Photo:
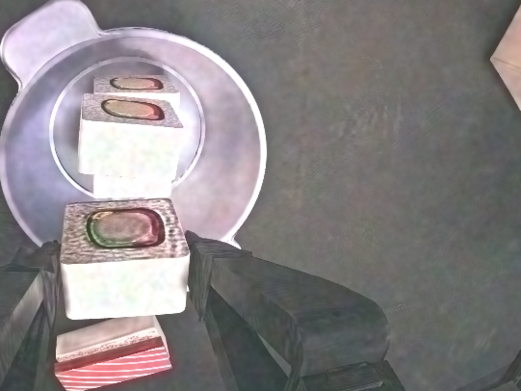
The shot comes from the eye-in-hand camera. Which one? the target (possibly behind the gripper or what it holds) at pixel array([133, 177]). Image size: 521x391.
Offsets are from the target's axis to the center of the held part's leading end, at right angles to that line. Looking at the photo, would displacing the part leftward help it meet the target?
No
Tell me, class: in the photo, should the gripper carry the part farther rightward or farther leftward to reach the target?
It should carry it farther rightward.
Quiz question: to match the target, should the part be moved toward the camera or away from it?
Away from it
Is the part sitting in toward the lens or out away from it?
in
